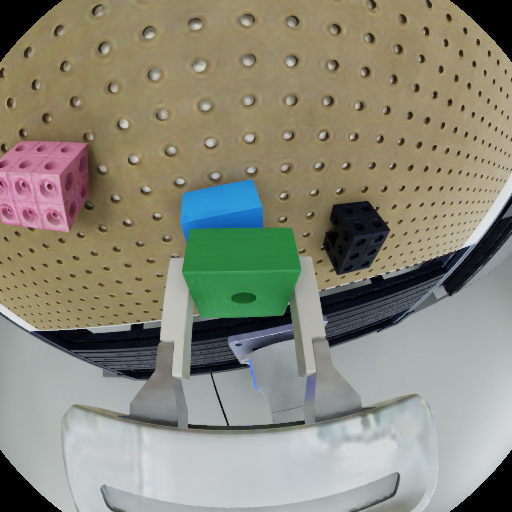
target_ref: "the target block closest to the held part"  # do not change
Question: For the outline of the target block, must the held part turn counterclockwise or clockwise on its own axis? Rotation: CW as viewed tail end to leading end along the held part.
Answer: counterclockwise

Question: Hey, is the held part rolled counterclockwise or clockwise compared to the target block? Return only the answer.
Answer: clockwise

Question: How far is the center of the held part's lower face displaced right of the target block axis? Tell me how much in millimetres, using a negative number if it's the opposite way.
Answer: 9.5

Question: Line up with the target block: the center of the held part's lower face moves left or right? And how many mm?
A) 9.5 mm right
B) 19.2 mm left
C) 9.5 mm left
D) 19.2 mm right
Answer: C

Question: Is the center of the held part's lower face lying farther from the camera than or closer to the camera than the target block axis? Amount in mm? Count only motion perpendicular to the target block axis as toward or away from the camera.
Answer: farther, 3.9 mm

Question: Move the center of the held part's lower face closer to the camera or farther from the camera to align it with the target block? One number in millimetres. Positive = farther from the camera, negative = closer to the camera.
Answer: -3.9

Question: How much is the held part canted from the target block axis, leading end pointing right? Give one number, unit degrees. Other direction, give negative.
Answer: 8

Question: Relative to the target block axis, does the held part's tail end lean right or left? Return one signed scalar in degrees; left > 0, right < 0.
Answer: 8

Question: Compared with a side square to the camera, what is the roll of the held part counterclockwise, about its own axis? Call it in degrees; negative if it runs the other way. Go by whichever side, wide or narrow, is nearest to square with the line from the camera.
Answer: 0

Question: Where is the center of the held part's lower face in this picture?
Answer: (241, 258)

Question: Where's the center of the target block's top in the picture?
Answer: (225, 248)

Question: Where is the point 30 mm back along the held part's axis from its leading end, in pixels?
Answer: (241, 297)

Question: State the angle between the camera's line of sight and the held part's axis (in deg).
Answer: 53°

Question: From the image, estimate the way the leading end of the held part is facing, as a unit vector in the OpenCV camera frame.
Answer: [-0.05, -0.79, 0.61]

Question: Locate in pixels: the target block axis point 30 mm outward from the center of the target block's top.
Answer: (230, 284)

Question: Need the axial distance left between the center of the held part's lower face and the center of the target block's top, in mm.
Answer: 8.5 mm

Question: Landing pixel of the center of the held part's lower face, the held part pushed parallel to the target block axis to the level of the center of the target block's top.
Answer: (239, 249)

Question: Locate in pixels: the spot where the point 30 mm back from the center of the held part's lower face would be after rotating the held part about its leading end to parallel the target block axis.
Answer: (248, 296)

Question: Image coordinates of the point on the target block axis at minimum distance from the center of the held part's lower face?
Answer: (226, 257)
